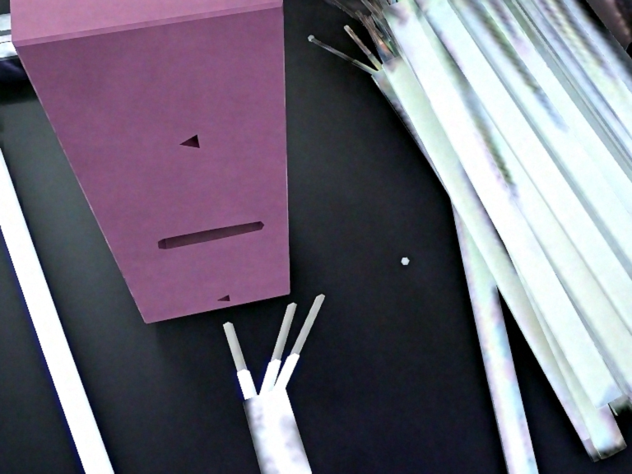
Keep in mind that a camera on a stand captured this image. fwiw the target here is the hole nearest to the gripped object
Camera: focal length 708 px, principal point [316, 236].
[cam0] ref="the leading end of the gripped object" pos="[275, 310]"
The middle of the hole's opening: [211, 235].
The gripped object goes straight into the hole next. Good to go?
No. Tilt the gripped object's back end 5 deg to the left and 13 deg away from the viewer, pivoting on its leading end. Move the gripped object 10.5 mm to the left and 4.3 mm away from the viewer. Then slide it straight in.
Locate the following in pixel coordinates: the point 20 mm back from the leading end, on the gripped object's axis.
[302, 386]
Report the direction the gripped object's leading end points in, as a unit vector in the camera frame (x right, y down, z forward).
[-0.32, -0.69, 0.65]
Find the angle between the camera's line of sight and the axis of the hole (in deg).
59
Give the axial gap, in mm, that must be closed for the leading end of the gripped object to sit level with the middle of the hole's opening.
24.7 mm
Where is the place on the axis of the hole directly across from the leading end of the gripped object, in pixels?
[229, 329]
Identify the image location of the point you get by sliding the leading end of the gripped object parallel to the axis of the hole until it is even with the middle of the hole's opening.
[253, 216]
